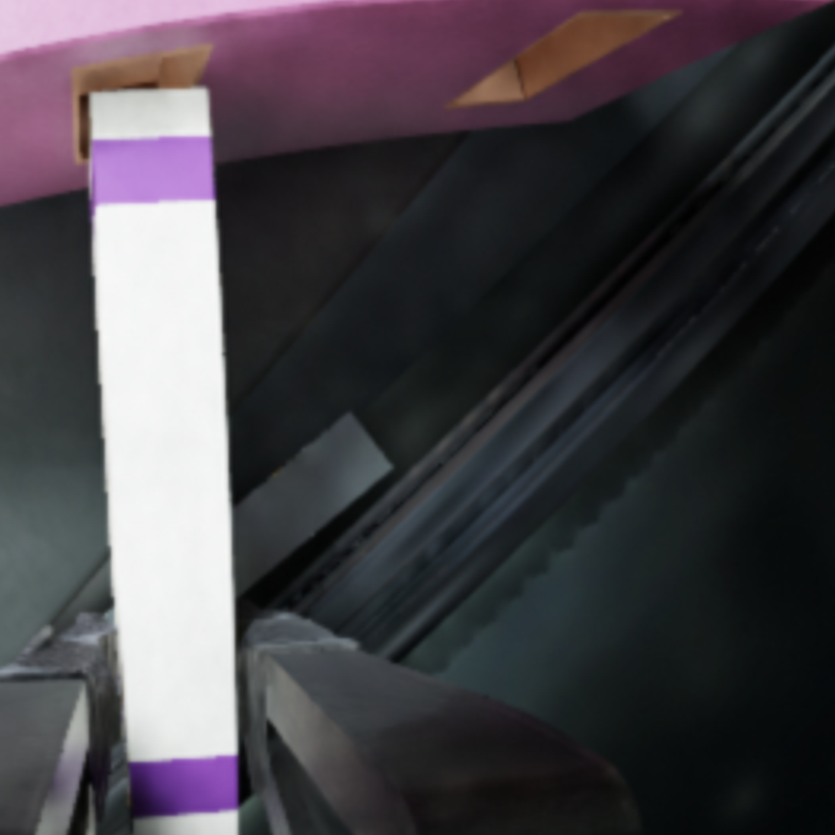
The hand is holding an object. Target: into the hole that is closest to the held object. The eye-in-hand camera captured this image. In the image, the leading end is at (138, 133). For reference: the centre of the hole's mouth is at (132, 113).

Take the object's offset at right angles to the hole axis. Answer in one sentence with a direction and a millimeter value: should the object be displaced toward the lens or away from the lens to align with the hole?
It should be displaced 2.8 mm toward the lens.

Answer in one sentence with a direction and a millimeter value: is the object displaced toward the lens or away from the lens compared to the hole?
It is displaced 2.8 mm away from the lens.

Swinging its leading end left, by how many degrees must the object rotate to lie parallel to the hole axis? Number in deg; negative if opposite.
8.7

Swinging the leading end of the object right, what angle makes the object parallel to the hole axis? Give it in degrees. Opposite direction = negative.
-8.7

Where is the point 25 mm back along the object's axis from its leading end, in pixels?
(148, 306)

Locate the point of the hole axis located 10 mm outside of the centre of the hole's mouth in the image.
(147, 181)

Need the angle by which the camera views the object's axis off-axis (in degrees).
77.3

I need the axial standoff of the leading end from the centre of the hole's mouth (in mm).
2.3

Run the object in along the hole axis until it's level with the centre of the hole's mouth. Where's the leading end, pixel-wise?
(135, 118)
